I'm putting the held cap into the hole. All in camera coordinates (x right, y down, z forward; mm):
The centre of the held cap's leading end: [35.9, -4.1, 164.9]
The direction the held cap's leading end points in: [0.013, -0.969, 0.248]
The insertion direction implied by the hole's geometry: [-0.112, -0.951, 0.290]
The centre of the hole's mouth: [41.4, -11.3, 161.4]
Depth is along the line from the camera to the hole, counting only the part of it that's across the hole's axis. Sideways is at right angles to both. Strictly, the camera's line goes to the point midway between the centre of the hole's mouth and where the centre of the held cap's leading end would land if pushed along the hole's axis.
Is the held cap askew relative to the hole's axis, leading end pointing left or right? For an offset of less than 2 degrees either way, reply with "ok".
Right
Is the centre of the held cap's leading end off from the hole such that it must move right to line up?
Yes
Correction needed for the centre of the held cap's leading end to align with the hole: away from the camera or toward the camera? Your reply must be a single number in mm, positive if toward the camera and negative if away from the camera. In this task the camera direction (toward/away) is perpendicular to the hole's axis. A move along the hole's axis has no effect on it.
4
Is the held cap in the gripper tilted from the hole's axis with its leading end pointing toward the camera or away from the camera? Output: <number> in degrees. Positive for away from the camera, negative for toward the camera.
0
